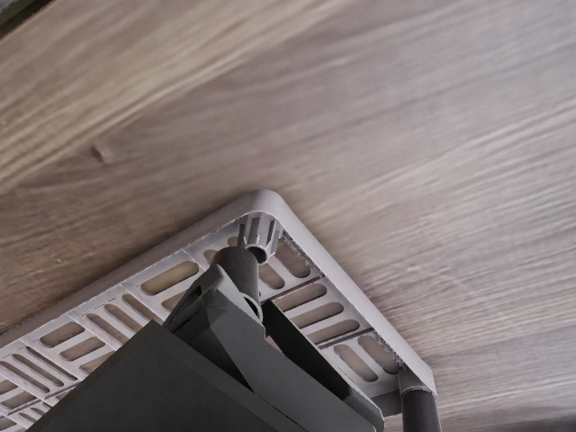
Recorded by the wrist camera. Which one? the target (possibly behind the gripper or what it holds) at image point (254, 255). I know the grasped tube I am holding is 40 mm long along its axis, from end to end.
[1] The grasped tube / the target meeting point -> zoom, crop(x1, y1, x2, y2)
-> crop(170, 210, 300, 340)
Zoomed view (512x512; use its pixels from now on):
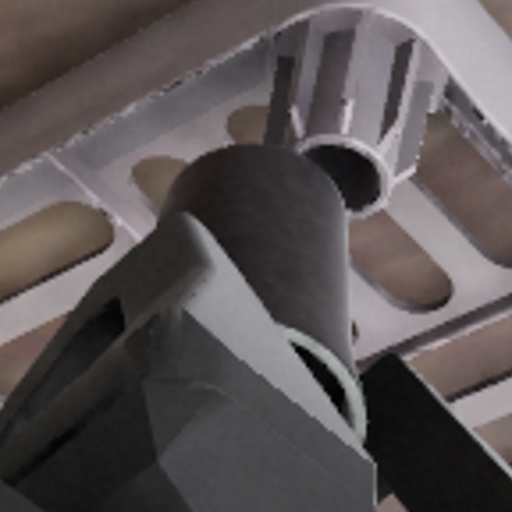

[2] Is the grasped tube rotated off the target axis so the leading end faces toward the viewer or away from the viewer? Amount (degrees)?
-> 12° away

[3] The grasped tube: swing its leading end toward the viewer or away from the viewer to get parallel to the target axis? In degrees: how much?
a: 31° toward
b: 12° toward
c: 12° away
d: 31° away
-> b

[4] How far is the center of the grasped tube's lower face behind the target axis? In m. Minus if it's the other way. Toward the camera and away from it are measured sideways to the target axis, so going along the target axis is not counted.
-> 0.0042

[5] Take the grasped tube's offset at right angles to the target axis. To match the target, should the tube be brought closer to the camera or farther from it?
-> Closer
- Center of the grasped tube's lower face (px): (254, 216)
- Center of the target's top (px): (334, 181)
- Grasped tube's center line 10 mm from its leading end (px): (249, 262)
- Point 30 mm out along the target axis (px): (293, 364)
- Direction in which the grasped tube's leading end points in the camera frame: [-0.04, -0.46, 0.89]
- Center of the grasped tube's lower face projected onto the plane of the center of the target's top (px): (262, 189)
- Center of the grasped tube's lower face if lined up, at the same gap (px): (328, 208)
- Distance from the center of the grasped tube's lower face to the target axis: 0.0094 m
